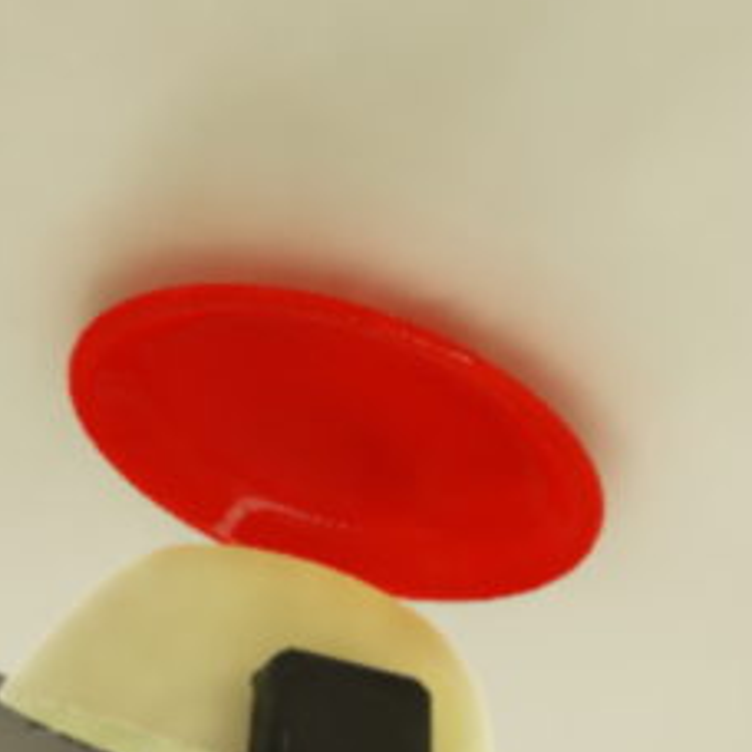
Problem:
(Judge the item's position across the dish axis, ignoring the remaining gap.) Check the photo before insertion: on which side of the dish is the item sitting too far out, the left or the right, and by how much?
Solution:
The right, 4.9 mm
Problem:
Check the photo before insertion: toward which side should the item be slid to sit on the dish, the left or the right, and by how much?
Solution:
The left, 4.9 mm
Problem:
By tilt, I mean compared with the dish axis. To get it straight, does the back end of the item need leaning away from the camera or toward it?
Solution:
Toward the camera
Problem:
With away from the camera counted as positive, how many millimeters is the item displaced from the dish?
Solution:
-3.8 mm
